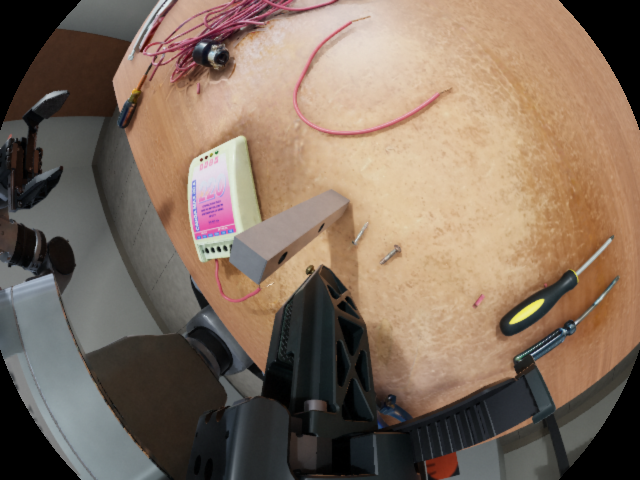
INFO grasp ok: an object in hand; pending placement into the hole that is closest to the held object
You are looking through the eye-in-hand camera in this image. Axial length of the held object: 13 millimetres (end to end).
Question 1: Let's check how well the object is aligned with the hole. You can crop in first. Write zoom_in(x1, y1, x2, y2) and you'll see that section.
zoom_in(250, 220, 350, 320)
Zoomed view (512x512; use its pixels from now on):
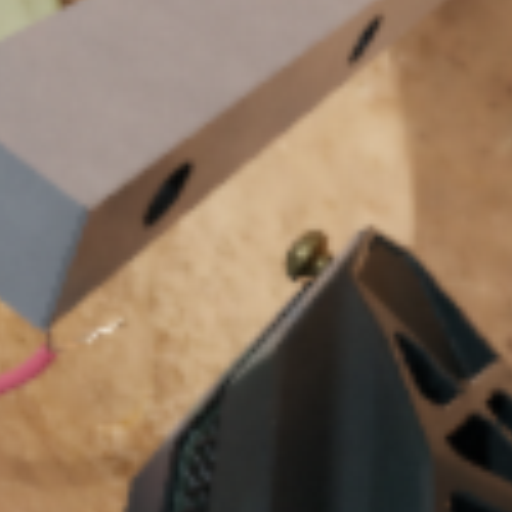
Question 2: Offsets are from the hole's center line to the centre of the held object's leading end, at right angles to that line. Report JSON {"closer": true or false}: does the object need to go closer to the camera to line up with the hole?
{"closer": true}
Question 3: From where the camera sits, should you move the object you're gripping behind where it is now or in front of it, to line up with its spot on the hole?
In front
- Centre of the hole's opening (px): [168, 194]
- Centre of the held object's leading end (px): [293, 245]
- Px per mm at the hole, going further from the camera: 2.7
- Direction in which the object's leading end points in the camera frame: [-0.80, -0.56, 0.20]
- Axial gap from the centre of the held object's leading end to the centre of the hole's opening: 12 mm
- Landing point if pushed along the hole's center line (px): [198, 179]
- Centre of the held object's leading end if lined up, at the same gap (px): [268, 265]
